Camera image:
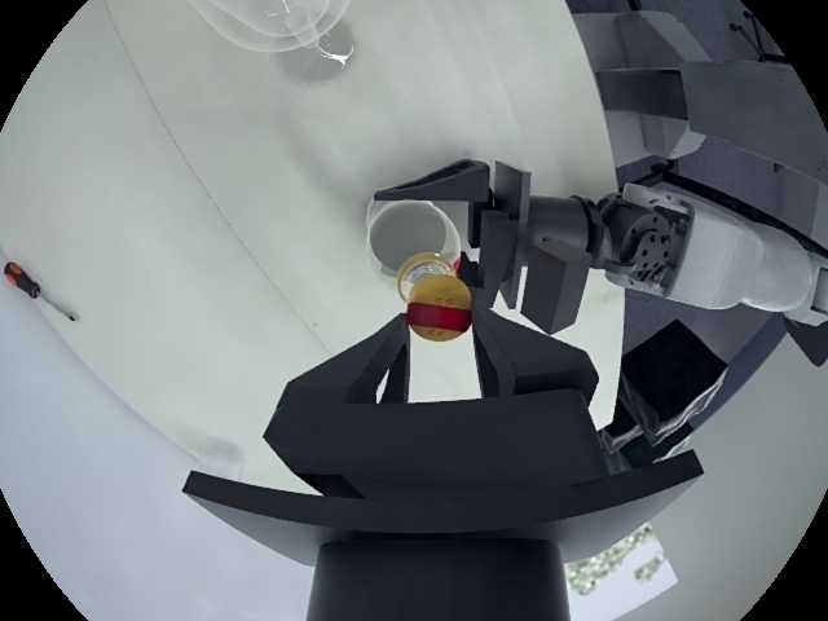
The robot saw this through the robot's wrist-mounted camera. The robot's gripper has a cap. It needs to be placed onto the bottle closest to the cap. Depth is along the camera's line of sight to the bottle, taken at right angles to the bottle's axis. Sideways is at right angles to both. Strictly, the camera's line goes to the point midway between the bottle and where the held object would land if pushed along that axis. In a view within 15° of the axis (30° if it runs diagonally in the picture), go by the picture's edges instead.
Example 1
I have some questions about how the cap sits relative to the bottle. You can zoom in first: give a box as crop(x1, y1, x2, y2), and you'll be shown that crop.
crop(370, 210, 500, 340)
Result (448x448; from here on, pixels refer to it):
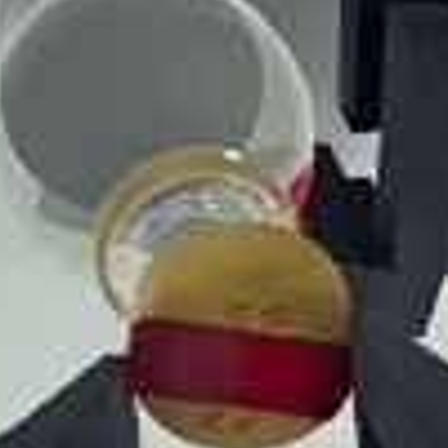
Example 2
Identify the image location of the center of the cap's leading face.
(240, 315)
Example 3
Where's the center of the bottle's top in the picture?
(217, 300)
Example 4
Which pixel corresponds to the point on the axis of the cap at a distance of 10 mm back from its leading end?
(241, 358)
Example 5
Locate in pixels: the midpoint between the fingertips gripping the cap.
(240, 373)
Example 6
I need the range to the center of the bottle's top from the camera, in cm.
15.0 cm
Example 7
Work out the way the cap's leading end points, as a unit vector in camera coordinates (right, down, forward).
[0.06, -0.56, 0.82]
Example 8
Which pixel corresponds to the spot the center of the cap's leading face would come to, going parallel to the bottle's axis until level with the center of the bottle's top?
(231, 295)
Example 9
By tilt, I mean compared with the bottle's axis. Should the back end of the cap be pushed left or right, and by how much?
Right, 12°
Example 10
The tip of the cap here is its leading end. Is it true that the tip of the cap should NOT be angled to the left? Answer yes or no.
no
